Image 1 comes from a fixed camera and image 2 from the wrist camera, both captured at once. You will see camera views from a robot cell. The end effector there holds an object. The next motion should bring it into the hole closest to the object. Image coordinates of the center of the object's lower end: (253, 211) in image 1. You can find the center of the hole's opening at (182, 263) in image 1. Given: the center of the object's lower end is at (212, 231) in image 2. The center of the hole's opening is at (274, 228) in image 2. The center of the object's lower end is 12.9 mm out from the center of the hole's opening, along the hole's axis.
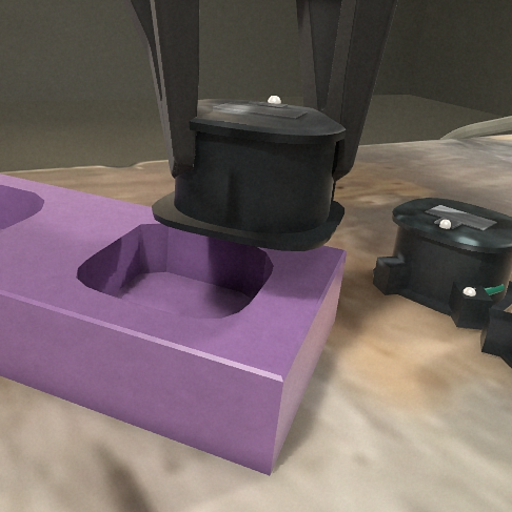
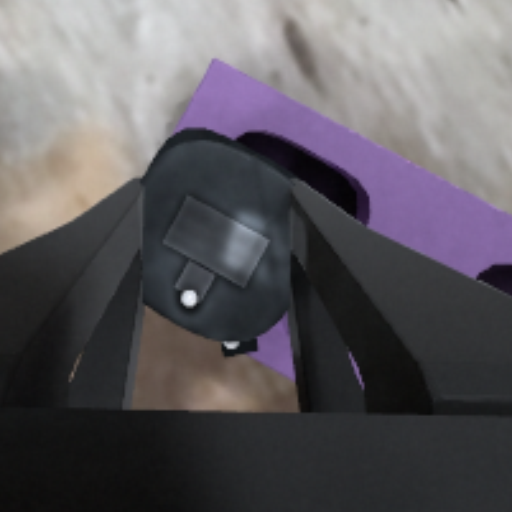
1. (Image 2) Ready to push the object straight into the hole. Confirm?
Not yet. Tilt the object's rear end 2.0° toward the top of the picture, pivoting on its leading end. Move the object 14.1 mm to the right and 0.7 mm toward the bottom of the picture. Then guide it straight in.
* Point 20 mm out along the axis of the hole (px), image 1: (187, 175)
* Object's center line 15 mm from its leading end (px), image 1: (260, 141)
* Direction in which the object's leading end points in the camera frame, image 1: [-0.07, 0.94, 0.33]
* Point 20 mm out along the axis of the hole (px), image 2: (283, 239)
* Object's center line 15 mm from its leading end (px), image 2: (211, 243)
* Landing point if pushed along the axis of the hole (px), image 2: (212, 224)
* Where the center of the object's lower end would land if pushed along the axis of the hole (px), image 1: (247, 266)
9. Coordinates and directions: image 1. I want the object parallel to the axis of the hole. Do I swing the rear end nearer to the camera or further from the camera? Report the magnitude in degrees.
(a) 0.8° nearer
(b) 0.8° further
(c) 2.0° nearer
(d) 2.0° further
c
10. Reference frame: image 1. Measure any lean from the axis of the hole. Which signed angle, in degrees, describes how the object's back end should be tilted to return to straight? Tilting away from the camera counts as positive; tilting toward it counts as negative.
-2.0°
